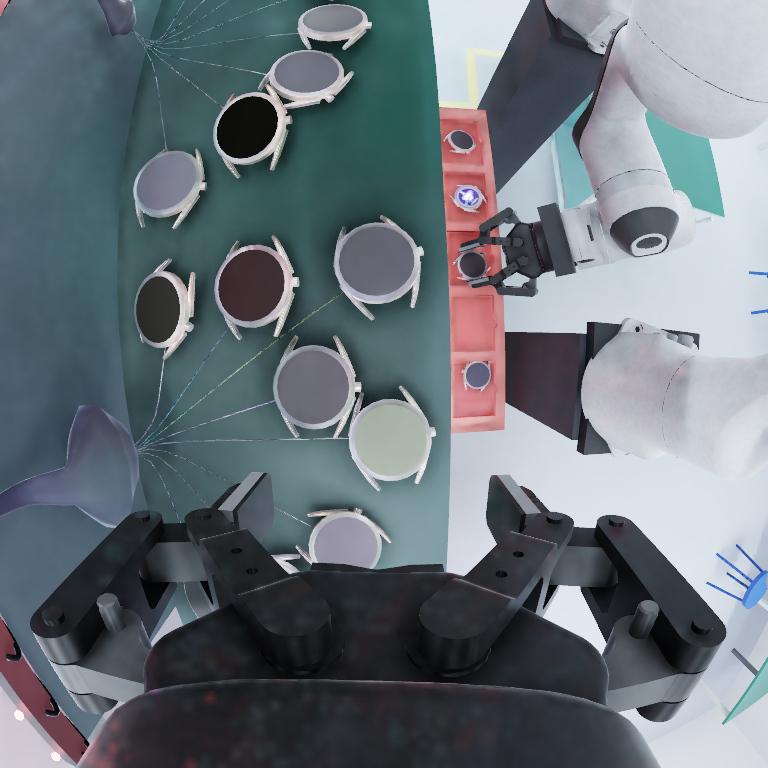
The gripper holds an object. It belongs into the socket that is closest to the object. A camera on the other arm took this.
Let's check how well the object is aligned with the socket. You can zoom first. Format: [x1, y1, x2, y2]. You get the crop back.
[400, 210, 530, 340]
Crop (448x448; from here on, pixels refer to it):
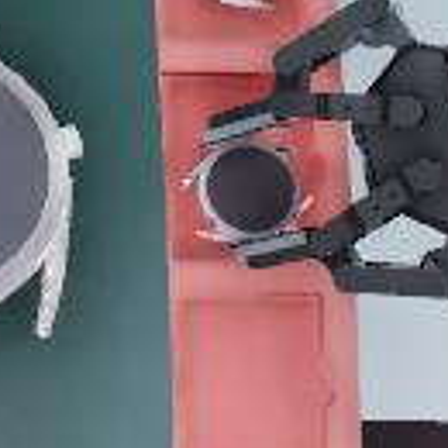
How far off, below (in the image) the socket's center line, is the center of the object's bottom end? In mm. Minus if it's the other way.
15.5
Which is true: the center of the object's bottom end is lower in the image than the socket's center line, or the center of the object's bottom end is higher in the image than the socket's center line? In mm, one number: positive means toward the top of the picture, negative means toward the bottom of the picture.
-15.5
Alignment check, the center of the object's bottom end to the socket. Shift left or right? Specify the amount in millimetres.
right, 1.3 mm
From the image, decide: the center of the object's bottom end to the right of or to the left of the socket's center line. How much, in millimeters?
left, 1.3 mm
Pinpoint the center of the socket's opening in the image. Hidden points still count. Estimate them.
(242,165)
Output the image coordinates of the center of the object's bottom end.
(245,193)
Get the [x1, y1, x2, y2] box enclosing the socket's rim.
[150, 69, 330, 262]
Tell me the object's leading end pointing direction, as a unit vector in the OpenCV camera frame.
[0.03, -0.10, 0.99]
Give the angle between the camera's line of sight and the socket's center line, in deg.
18°
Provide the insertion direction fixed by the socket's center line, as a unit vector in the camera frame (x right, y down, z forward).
[-0.02, -0.13, 0.99]
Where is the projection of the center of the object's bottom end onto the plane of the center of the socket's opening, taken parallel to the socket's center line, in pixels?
(240,197)
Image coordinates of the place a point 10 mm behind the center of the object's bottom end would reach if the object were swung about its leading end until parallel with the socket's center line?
(251,189)
